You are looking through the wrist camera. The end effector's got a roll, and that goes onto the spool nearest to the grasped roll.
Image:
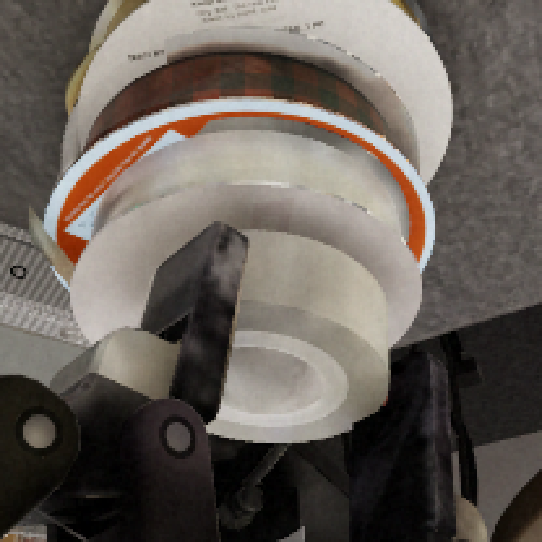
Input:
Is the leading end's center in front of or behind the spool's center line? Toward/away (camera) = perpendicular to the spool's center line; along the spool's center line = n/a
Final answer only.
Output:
In front

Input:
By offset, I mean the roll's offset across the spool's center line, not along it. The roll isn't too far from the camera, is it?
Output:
No, it isn't.

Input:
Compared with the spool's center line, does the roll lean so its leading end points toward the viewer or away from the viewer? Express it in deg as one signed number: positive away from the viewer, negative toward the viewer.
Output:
1

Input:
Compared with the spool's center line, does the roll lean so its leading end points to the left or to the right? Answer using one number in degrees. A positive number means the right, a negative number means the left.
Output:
8

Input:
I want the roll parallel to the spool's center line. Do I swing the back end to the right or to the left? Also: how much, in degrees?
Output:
Right, 8°

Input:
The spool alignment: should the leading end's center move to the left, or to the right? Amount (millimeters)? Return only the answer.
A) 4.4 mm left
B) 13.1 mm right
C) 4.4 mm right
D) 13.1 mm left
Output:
A

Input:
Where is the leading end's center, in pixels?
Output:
[269, 311]

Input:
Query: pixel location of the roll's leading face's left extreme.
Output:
[149, 302]

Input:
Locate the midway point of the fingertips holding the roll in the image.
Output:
[310, 306]

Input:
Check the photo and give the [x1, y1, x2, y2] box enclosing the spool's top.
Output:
[71, 186, 422, 394]

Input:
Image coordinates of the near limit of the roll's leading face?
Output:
[269, 228]

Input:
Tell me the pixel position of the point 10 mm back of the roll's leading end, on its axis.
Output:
[264, 348]

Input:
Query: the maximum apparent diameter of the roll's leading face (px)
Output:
241 px

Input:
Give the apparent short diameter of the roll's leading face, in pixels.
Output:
144 px

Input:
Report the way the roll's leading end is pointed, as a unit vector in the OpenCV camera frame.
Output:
[0.06, -0.73, 0.68]

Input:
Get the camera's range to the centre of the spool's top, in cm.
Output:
17.3 cm

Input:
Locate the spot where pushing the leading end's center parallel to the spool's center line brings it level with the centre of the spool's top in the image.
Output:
[268, 287]

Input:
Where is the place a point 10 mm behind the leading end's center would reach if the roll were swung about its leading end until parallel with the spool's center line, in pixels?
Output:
[270, 349]
